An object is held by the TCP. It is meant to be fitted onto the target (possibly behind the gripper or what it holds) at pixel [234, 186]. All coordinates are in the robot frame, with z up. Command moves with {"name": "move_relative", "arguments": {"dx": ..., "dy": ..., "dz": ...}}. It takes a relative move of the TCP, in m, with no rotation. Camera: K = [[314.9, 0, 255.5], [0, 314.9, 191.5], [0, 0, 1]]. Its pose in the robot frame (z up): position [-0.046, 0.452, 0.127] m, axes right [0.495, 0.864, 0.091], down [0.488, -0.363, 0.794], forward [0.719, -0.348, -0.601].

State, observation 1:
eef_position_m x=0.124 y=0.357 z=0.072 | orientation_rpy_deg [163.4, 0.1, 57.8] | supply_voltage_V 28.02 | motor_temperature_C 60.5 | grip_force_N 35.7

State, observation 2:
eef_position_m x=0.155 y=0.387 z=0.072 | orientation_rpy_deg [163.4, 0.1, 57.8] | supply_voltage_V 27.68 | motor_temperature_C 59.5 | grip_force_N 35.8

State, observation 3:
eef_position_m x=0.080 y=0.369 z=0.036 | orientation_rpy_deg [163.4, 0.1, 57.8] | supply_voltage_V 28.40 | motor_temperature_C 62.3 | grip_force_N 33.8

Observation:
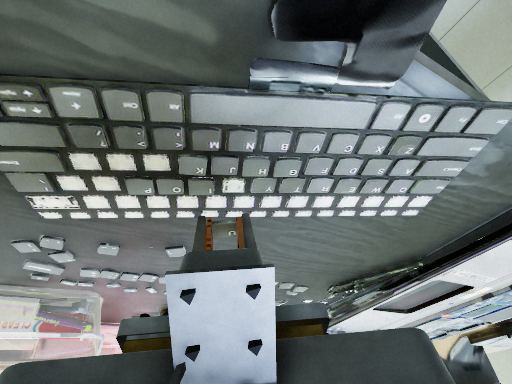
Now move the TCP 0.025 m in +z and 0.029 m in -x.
{"name": "move_relative", "arguments": {"dx": -0.029, "dy": 0.000, "dz": 0.025}}
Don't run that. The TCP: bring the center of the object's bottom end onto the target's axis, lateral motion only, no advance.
{"name": "move_relative", "arguments": {"dx": 0.008, "dy": 0.003, "dz": 0.000}}
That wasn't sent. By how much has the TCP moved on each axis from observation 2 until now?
x=-0.075 y=-0.018 z=-0.036
